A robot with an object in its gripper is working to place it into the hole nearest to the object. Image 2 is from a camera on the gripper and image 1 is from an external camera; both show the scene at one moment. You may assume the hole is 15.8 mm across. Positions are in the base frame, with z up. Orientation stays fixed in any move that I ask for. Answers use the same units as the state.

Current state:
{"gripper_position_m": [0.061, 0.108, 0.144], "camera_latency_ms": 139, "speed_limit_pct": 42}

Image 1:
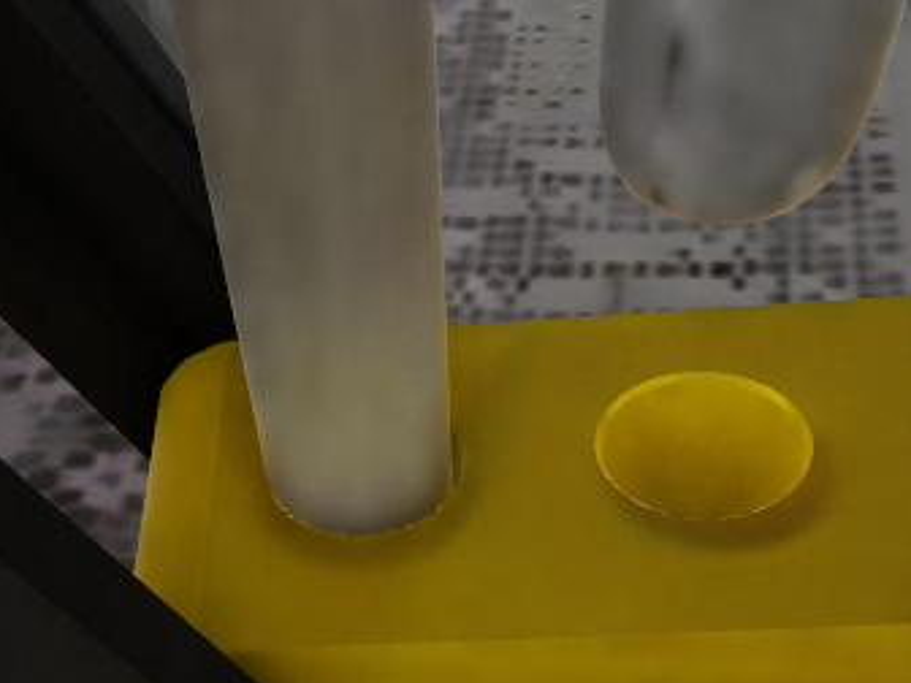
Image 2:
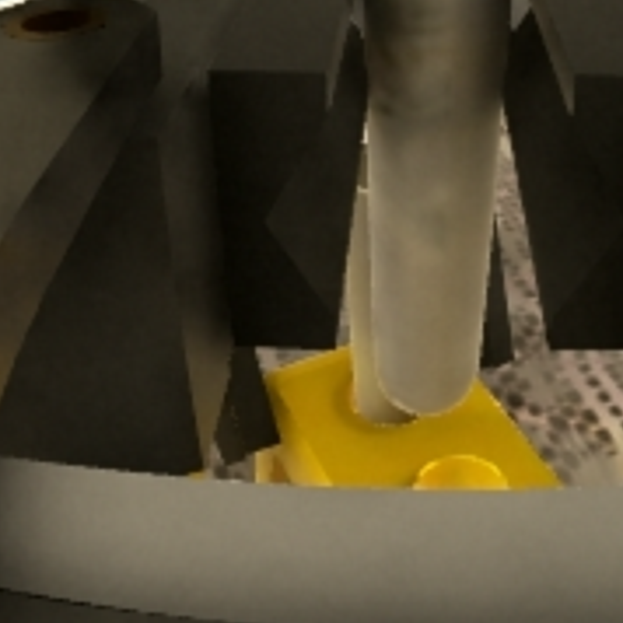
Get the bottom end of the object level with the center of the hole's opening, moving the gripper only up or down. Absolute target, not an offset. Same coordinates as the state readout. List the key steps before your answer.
Now at [0.061, 0.108, 0.144]
Move by [0.000, 0.000, -0.028]
x: 0.061 + 0.000 = 0.061
y: 0.108 + 0.000 = 0.108
z: 0.144 - 0.028 = 0.116
Answer: [0.061, 0.108, 0.116]

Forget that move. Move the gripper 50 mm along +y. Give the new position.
[0.061, 0.158, 0.144]
